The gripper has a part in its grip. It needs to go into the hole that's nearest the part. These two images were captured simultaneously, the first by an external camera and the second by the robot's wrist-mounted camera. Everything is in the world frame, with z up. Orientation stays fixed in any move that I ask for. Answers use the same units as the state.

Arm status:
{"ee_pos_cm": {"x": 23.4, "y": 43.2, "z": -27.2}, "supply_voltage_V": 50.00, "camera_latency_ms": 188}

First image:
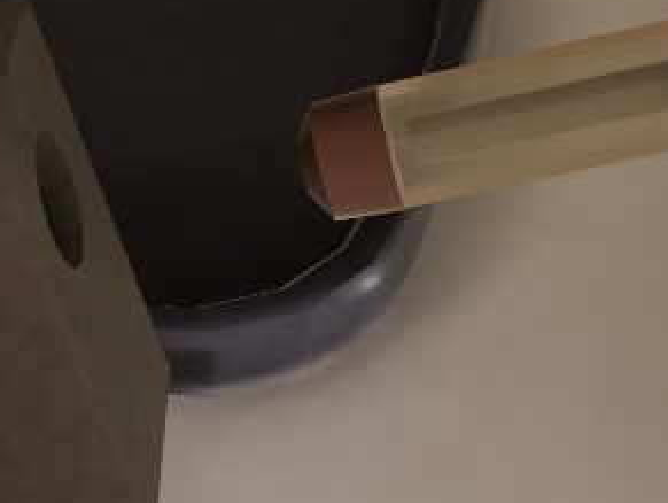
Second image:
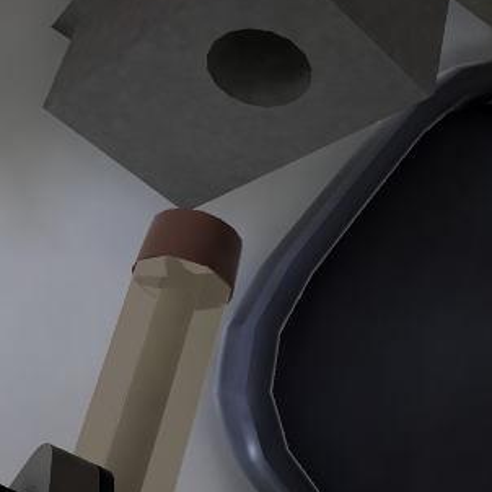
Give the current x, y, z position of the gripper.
{"x": 23.4, "y": 43.2, "z": -27.2}
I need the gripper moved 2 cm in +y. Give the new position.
{"x": 23.4, "y": 45.2, "z": -27.2}
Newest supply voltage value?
50.00 V
